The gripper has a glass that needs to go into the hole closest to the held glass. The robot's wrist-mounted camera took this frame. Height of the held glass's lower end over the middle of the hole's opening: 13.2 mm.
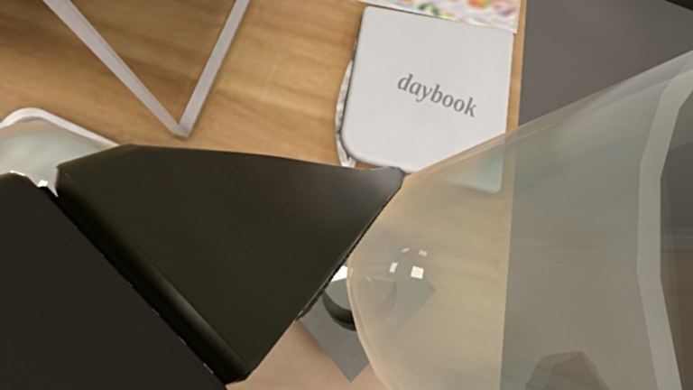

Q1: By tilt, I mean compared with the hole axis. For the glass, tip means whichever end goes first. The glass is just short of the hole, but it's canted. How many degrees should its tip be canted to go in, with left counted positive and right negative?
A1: -3.2°
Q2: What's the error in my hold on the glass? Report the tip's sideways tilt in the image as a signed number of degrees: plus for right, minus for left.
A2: -3.2°
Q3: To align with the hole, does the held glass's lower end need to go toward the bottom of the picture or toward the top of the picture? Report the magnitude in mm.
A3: 15.5 mm down
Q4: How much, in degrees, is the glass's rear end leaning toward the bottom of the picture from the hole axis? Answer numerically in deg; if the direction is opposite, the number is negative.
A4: 1.2
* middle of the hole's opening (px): (359, 289)
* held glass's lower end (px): (359, 269)
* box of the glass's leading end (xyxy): [320, 230, 395, 311]
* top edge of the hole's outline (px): (359, 249)
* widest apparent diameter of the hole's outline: 82 px
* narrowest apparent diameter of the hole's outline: 76 px
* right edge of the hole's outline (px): (397, 288)
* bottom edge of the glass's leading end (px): (359, 311)
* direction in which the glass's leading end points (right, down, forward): [-0.21, 0.22, 0.95]
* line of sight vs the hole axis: 12.1 deg
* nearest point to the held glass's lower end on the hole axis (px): (363, 290)
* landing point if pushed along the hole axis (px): (355, 269)
